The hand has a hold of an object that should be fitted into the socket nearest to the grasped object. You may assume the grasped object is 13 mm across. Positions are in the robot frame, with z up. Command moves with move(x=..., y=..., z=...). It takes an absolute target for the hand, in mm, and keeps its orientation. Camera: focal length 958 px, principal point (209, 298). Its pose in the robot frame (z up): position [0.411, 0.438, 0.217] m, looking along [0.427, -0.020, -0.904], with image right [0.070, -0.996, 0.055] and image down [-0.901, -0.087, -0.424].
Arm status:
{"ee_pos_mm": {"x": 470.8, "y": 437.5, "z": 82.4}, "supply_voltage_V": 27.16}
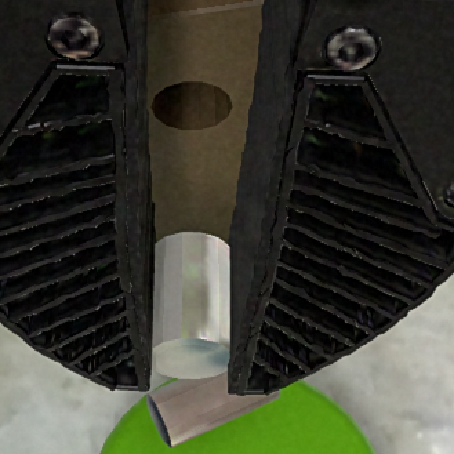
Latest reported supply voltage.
27.16 V
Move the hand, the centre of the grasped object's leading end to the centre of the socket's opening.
move(x=497.1, y=439.5, z=84.9)
